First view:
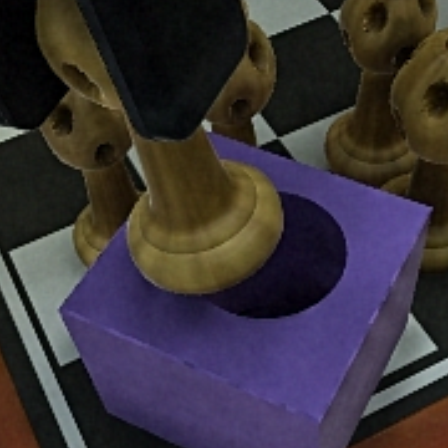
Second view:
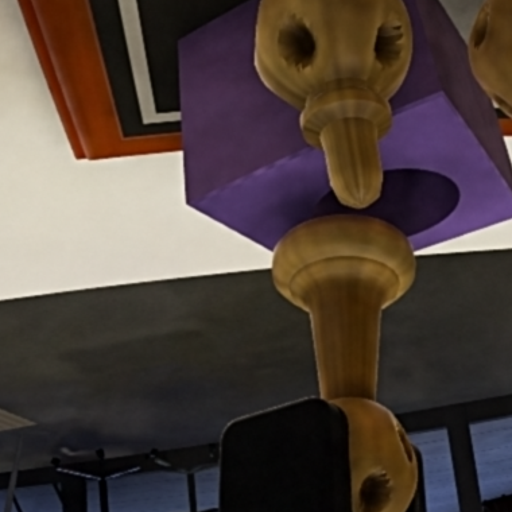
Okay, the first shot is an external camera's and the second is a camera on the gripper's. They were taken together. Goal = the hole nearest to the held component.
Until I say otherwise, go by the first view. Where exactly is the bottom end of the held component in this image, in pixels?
[209, 236]

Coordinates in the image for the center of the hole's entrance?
[266, 251]

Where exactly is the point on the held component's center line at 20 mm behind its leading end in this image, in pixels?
[173, 148]

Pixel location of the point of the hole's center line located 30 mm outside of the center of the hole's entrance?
[259, 129]

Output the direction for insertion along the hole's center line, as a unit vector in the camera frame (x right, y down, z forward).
[0.05, 0.50, 0.87]

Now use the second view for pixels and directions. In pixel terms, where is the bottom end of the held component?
[343, 254]

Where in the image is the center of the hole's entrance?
[386, 209]

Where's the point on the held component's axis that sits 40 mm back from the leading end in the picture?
[350, 455]

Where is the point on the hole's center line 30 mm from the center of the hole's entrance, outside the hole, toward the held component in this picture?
[413, 350]

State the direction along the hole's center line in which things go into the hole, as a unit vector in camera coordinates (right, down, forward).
[-0.14, -0.95, 0.29]

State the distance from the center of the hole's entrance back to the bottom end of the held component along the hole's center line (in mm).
9.7 mm

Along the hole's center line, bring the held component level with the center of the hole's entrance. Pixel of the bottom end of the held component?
[335, 210]

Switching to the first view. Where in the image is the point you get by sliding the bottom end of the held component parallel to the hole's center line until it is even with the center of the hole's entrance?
[214, 270]

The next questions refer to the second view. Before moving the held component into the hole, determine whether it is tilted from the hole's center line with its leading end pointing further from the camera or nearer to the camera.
Further

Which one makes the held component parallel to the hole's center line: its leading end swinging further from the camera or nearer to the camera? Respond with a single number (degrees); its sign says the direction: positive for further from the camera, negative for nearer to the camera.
-9

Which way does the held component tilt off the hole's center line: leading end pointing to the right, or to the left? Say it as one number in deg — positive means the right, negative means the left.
6

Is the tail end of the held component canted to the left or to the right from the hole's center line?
Left

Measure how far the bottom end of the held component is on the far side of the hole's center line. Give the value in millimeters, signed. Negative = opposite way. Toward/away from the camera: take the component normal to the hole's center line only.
-3.2

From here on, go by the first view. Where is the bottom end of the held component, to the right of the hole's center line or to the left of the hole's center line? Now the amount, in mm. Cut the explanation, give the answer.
Left, 10.0 mm
